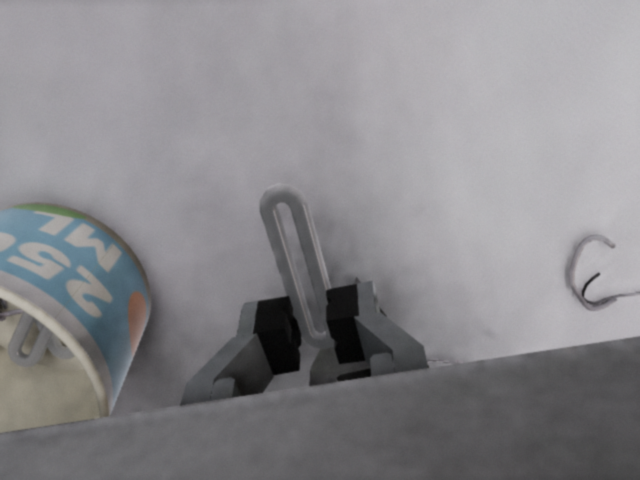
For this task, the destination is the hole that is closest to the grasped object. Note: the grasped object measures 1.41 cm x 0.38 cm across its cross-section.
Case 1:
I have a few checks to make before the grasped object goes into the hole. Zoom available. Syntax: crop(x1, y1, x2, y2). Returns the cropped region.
crop(190, 180, 440, 430)
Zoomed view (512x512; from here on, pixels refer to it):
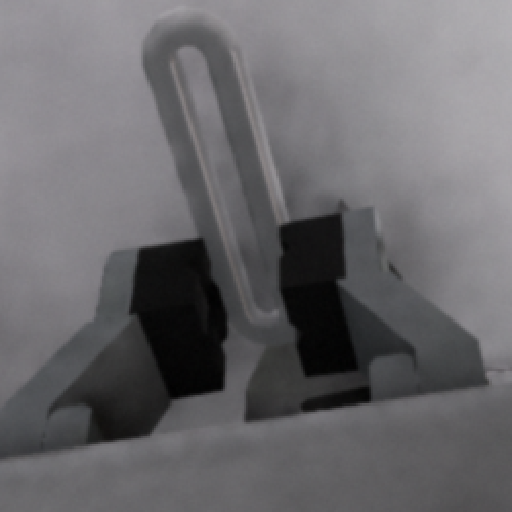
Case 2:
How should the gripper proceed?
Tilt the grasped object's rear end 3 degrees left and 5 degrees to the far side, pivoting on its leading end. Twist it 10 degrees counterclockwise, as seen from its rear end. Shift the grasped object 7.6 mm right and 10.5 mm to the near side. Then push it straight in.
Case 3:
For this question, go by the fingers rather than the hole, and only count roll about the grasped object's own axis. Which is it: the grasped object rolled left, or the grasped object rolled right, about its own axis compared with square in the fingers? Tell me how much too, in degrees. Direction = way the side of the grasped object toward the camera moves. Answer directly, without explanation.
left, 10 degrees
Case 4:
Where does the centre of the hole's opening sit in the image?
(348, 401)
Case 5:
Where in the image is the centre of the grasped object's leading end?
(276, 341)
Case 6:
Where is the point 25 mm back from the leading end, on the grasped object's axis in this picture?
(239, 217)
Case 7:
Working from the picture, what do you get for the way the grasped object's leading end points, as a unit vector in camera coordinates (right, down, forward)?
[0.22, 0.84, 0.49]
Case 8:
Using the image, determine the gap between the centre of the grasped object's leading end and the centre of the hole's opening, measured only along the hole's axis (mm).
7.9 mm
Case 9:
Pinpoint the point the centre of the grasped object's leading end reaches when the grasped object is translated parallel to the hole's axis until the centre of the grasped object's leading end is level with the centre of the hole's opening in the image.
(289, 379)
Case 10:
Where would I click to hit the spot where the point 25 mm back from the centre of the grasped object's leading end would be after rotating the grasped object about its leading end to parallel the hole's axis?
(228, 213)
